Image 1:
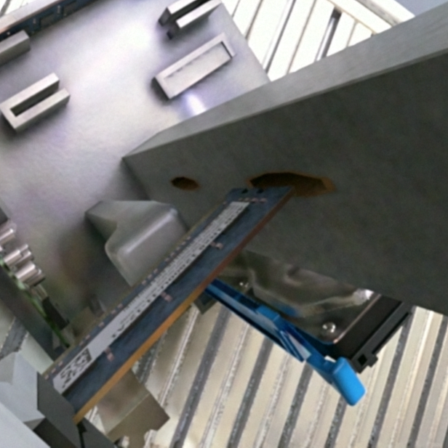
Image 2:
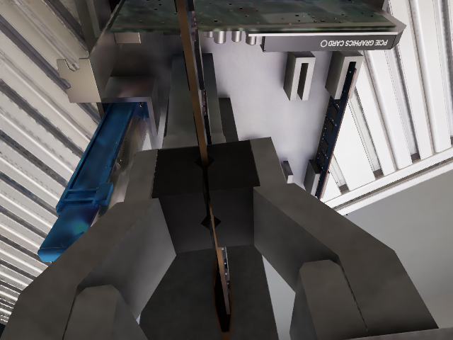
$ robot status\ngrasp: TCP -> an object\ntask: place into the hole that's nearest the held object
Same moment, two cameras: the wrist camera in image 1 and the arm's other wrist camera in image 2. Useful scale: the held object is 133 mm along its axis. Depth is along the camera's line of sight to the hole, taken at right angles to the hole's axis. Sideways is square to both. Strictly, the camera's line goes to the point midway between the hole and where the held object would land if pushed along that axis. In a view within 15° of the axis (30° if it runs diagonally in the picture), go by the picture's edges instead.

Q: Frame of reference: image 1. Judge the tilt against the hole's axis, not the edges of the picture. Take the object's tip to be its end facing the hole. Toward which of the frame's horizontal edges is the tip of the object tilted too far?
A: Toward the top edge
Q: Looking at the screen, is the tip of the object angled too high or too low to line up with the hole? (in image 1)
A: Too high
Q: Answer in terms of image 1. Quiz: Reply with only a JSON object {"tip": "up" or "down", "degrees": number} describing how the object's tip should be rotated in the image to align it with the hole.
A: {"tip": "down", "degrees": 5.4}
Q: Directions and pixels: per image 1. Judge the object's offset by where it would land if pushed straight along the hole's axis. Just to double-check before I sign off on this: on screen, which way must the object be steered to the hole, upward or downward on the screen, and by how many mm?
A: Downward, 2 mm
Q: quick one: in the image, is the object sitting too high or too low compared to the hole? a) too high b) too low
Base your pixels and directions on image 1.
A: a
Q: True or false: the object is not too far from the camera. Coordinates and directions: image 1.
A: False
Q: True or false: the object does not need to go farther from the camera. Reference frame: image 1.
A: True
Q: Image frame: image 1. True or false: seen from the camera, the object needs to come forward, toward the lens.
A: True
